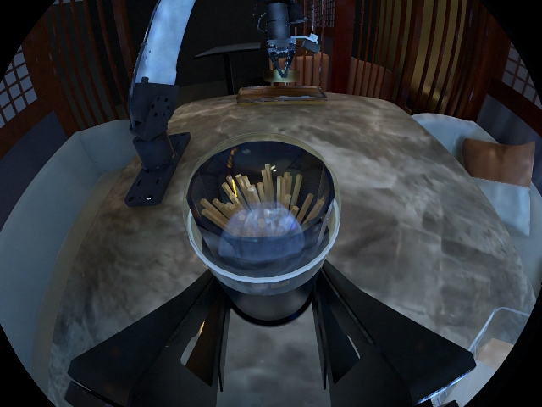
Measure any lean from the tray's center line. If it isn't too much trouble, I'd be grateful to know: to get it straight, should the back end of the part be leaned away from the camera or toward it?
Toward
